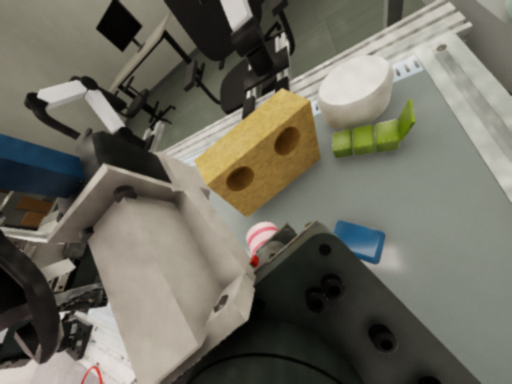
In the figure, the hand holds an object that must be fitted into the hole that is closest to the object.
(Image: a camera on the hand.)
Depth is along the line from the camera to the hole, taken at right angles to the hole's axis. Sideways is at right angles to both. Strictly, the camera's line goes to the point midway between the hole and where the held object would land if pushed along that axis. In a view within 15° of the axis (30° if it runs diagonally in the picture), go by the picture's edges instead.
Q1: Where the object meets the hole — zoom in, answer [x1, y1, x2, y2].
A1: [170, 130, 310, 270]
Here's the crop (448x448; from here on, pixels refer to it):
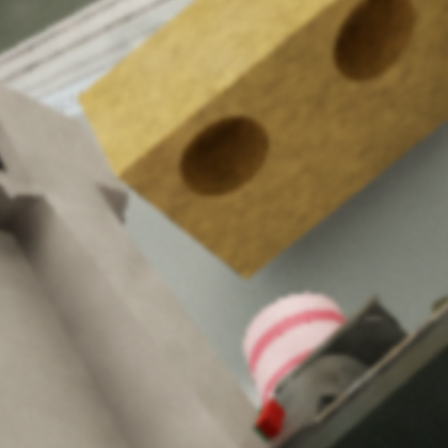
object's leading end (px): (291, 329)
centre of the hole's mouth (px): (225, 158)
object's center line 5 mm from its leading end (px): (297, 341)
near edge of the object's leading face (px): (271, 300)
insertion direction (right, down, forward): [-0.48, -0.62, 0.62]
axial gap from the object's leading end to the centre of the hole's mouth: 0.0750 m
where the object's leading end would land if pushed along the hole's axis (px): (197, 183)
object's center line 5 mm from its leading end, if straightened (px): (299, 342)
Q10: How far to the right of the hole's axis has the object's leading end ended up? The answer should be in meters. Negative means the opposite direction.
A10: -0.0146
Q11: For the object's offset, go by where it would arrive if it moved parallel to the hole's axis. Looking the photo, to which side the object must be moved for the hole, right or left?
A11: Right
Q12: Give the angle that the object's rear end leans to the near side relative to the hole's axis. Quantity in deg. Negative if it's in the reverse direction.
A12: 14
